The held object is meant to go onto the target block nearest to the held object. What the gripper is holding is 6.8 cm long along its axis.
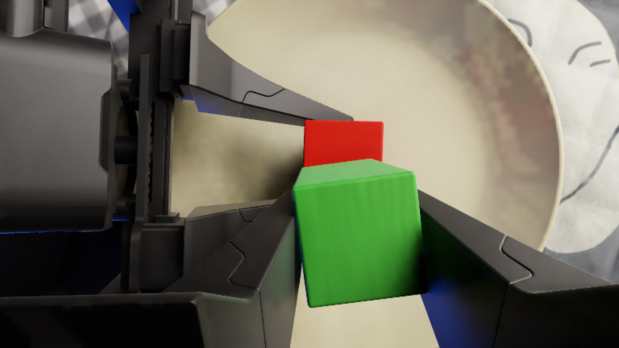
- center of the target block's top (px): [342, 160]
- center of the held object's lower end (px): [340, 198]
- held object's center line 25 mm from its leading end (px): [345, 209]
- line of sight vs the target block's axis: 3°
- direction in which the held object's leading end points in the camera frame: [0.01, -0.08, 1.00]
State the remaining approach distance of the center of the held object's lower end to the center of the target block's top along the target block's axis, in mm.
Hard to tell from nearly end-on: probably 0 to 15 mm. A look from the side would help.
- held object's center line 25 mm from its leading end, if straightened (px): [337, 203]
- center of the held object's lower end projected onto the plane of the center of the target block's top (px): [341, 198]
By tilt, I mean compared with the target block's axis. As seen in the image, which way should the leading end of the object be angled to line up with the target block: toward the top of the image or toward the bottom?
bottom
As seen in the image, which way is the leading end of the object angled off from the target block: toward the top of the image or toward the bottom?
top
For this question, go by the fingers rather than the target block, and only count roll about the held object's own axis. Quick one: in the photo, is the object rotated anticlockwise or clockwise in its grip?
It's rotated anticlockwise in its grip.
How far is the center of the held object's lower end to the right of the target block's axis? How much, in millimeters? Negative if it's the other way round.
-0.4
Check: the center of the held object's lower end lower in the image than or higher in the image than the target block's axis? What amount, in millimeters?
15.2 mm lower
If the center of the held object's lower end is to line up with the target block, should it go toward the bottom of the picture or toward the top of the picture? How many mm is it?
15.2 mm up
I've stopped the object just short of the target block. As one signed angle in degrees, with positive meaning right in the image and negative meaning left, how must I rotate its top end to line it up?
-6°
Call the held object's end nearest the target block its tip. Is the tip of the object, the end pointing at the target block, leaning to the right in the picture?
No
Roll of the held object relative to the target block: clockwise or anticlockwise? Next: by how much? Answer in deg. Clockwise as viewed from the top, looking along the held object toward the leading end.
9° anticlockwise
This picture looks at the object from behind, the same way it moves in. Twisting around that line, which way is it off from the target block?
Counterclockwise.
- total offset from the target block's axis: 15.2 mm
